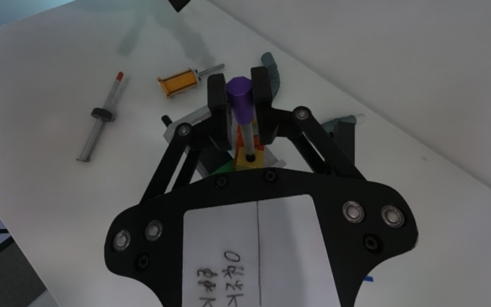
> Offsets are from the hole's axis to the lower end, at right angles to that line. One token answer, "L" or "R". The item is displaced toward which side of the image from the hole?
L

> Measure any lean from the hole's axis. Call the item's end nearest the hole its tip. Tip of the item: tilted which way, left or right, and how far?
12° to the right

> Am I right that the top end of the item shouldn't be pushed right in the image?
No

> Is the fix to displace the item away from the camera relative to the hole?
No

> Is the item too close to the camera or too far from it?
Too far

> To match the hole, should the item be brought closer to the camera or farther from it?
Closer
